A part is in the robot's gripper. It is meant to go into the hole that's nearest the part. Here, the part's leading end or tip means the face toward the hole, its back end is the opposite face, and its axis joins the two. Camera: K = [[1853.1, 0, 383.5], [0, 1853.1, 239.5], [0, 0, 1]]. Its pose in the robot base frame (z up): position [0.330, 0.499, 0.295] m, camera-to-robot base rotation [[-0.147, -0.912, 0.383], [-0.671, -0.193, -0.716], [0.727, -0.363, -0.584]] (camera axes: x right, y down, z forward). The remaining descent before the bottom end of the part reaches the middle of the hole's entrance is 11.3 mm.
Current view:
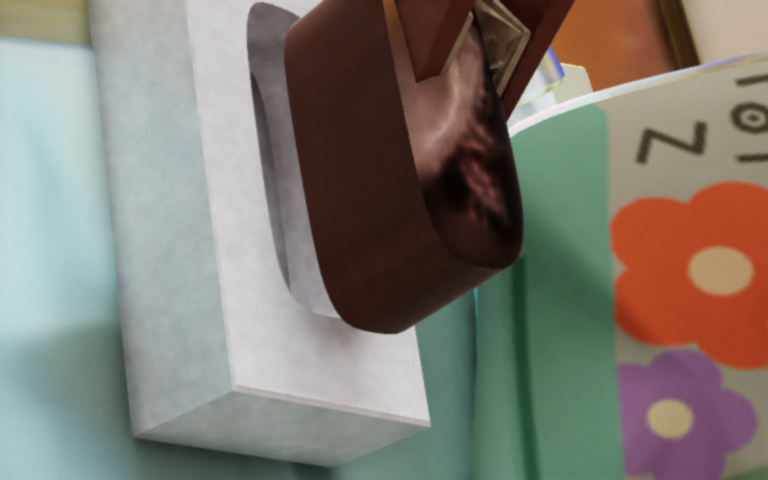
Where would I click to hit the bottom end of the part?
(347, 174)

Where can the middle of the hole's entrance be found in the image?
(302, 156)

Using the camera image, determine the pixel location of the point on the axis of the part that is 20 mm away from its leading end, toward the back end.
(401, 134)

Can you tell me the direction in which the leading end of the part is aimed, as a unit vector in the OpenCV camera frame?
[-0.62, 0.42, 0.66]

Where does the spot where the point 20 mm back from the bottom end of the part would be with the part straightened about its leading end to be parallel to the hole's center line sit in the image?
(410, 140)

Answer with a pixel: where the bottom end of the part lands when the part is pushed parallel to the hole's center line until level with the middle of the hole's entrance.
(312, 192)

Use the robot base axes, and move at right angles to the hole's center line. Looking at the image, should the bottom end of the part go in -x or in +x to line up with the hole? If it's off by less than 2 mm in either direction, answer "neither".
+x

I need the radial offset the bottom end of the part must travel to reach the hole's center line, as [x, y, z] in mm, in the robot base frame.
[9.2, 1.7, 0.0]

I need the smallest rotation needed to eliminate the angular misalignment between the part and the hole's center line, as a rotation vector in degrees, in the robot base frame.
[8, -2, 0]

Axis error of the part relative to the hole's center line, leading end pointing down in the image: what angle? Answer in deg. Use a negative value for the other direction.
6

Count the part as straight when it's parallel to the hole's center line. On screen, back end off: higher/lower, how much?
Higher, 6°

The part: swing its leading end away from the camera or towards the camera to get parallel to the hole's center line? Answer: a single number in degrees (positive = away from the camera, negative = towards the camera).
-5

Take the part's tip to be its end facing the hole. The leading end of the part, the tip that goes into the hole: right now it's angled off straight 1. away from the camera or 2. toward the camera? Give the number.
1

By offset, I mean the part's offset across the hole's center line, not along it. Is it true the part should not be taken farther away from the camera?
No
